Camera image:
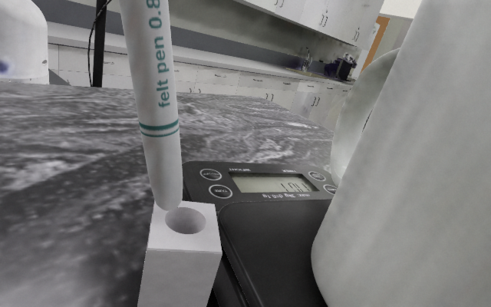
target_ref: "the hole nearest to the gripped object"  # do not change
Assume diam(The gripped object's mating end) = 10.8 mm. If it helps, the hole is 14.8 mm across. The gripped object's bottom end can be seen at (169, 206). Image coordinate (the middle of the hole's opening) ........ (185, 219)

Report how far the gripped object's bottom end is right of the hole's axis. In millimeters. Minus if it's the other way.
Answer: -6
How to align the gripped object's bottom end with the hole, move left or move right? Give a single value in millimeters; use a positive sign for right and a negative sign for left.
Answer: 6
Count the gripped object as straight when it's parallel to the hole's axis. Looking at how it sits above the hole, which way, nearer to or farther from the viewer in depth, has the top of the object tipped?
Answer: Toward the viewer
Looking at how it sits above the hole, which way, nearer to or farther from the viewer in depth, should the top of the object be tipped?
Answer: Away from the viewer
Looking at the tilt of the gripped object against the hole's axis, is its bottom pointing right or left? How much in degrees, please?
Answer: Right, 13 degrees
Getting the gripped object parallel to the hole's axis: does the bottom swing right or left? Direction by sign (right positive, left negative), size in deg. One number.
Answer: -13
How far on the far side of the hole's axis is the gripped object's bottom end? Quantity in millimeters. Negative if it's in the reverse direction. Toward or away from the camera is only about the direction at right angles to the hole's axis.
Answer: -1
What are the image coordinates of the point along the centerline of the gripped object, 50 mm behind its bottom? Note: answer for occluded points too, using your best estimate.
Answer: (151, 56)
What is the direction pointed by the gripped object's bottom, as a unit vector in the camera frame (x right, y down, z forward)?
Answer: [-0.04, 0.86, 0.51]
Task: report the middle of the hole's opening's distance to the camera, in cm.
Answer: 10.6 cm
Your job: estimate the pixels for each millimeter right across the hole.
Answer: 2.8
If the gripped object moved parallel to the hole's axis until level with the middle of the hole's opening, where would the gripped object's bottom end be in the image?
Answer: (167, 218)
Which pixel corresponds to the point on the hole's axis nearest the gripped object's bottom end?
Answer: (188, 208)
